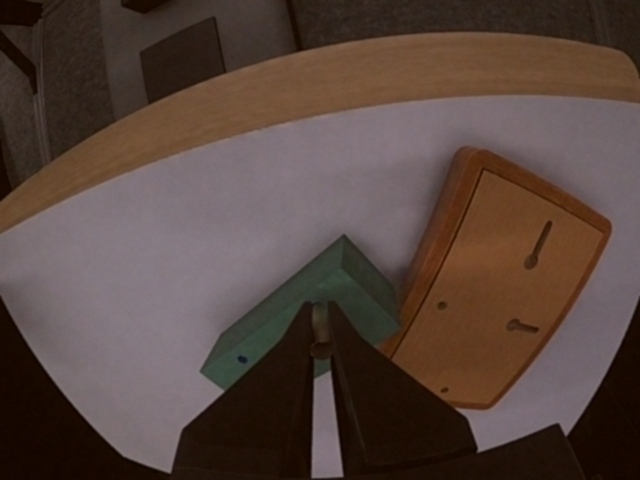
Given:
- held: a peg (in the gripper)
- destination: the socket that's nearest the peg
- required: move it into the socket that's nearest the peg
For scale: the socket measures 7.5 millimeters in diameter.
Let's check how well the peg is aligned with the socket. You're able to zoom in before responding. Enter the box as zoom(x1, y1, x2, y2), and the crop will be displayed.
zoom(270, 270, 370, 370)
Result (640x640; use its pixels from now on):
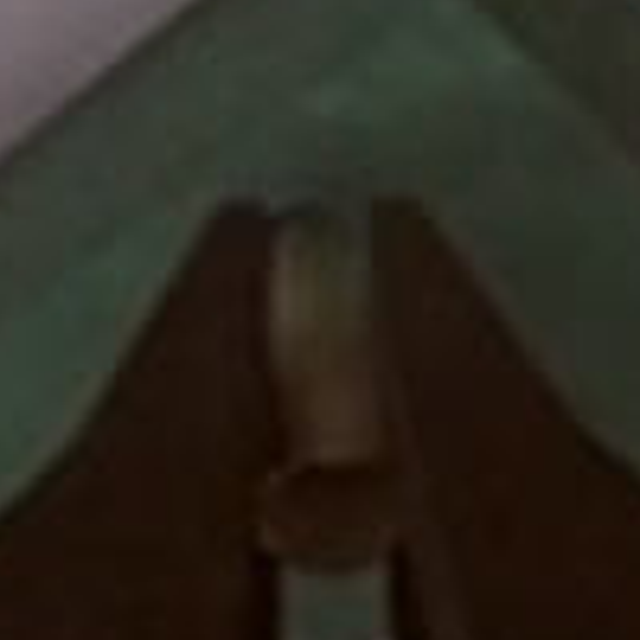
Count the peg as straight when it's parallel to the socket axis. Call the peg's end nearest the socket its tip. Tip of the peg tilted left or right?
Left
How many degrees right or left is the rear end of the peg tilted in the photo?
5° right.
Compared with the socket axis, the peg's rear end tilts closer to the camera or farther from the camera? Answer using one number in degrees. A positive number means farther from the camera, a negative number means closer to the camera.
-16
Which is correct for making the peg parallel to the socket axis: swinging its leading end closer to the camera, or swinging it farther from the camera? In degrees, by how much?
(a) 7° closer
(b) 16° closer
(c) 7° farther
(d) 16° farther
b
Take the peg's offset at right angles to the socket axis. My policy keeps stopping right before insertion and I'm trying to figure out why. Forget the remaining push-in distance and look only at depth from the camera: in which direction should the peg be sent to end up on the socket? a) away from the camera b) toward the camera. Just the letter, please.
a
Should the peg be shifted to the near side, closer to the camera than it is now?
No
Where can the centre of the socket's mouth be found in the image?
(306, 247)
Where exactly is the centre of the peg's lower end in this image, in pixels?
(312, 241)
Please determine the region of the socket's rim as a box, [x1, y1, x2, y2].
[255, 205, 357, 287]
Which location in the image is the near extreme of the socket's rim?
(314, 206)
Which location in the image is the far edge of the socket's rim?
(298, 286)
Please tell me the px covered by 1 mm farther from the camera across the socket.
10.9
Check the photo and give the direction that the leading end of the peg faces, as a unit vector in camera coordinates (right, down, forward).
[-0.03, -0.13, 0.99]
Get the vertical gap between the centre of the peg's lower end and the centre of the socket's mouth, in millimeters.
1.7 mm
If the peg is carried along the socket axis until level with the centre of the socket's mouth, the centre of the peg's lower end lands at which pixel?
(315, 228)
